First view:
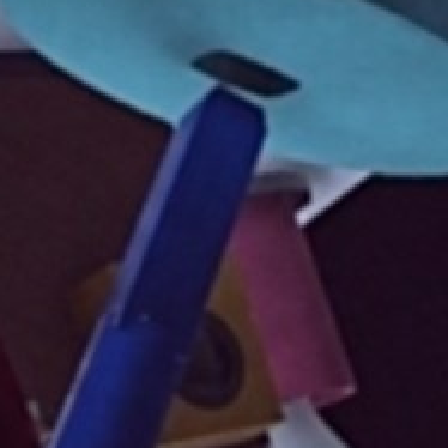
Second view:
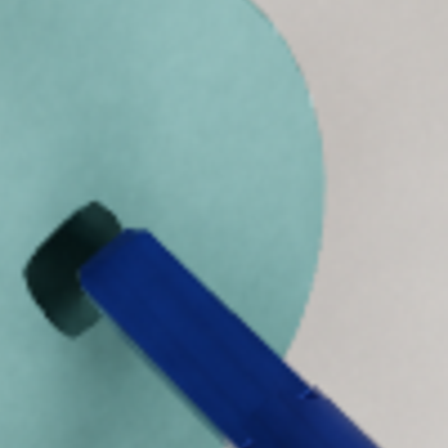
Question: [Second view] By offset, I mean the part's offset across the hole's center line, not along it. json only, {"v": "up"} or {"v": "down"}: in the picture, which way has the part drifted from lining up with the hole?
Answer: {"v": "up"}

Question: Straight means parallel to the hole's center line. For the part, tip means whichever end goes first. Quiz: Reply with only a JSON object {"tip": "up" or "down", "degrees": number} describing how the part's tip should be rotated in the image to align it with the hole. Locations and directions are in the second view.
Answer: {"tip": "down", "degrees": 11}

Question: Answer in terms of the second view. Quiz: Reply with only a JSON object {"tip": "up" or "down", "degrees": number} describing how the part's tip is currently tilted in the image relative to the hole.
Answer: {"tip": "up", "degrees": 11}
